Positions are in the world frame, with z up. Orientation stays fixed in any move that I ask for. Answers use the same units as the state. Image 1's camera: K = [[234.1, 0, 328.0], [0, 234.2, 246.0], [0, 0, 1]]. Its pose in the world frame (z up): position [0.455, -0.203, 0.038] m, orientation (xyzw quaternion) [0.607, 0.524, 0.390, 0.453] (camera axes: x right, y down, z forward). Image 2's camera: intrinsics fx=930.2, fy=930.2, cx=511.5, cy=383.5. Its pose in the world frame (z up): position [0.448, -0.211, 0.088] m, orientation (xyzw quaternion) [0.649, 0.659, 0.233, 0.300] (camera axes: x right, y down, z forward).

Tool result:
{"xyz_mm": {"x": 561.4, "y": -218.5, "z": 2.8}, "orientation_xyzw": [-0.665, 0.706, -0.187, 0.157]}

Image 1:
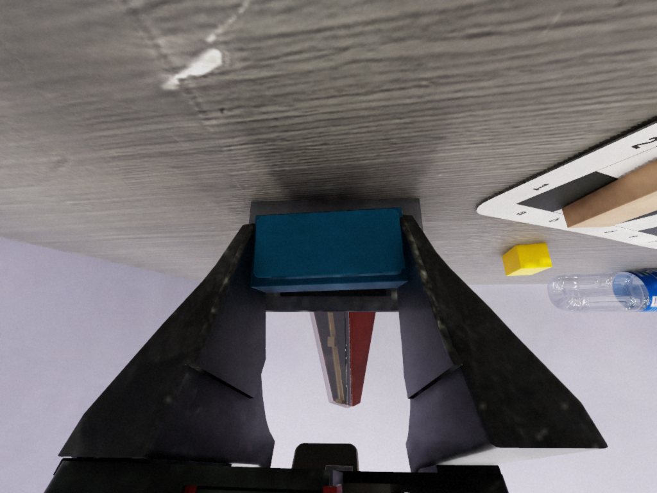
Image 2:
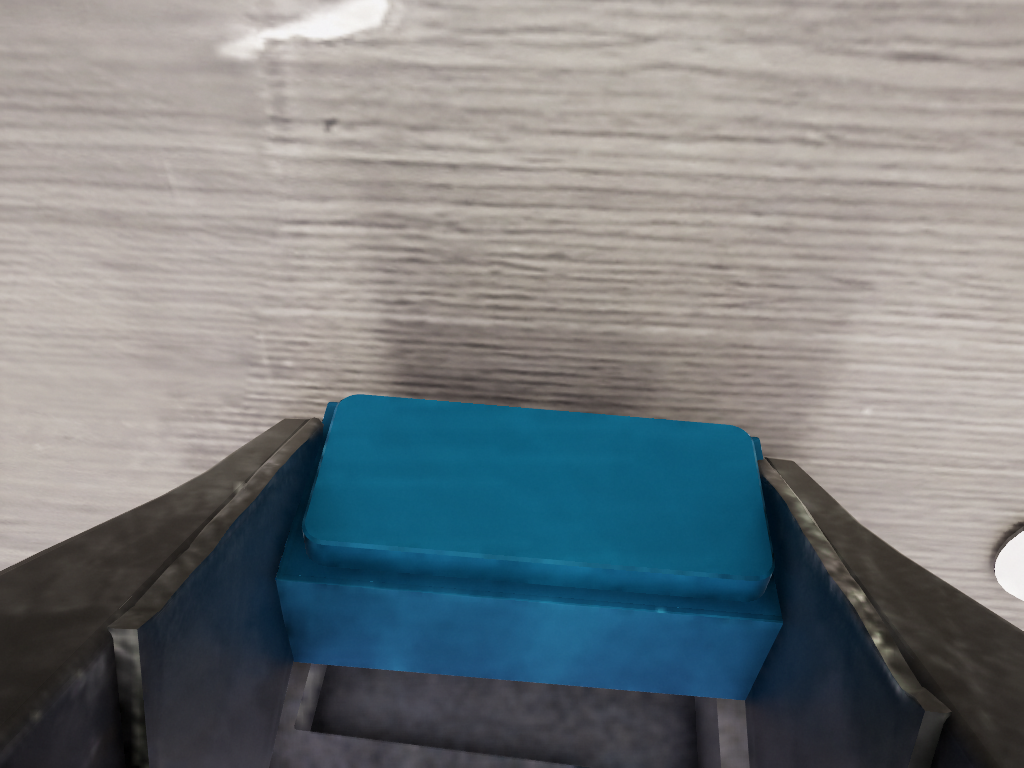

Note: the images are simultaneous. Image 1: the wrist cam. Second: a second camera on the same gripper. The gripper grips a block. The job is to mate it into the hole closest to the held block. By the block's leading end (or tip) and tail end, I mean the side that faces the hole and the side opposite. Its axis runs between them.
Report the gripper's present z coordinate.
2.8

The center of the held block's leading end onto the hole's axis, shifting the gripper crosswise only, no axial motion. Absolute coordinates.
{"x": 561.4, "y": -218.4, "z": 2.6}

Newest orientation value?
[-0.665, 0.706, -0.187, 0.157]
